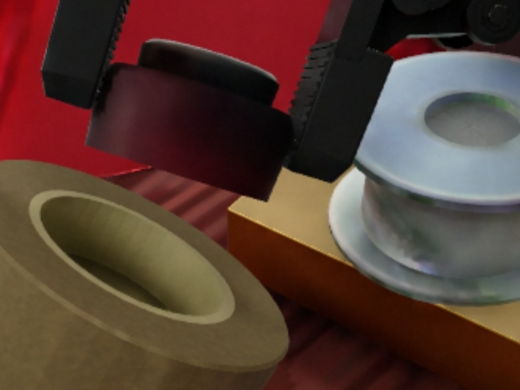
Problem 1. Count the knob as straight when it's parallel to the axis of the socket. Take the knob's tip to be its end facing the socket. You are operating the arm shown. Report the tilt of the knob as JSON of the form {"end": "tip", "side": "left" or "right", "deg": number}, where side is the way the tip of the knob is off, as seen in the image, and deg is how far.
{"end": "tip", "side": "right", "deg": 11}
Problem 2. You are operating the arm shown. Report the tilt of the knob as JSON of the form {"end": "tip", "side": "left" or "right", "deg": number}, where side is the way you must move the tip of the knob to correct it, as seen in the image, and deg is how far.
{"end": "tip", "side": "left", "deg": 11}
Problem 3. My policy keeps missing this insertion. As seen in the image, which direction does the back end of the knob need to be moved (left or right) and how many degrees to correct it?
Right, 11 degrees
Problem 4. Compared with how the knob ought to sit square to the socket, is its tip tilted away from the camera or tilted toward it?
Toward it
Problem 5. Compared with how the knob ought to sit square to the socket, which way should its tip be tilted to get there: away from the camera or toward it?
Away from the camera
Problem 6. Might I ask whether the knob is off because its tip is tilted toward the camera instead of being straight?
Yes
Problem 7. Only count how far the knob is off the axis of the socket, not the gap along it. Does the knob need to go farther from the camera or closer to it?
Closer to the camera, by 5 mm.
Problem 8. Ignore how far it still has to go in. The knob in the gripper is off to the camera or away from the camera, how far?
Away from the camera, 5 mm.
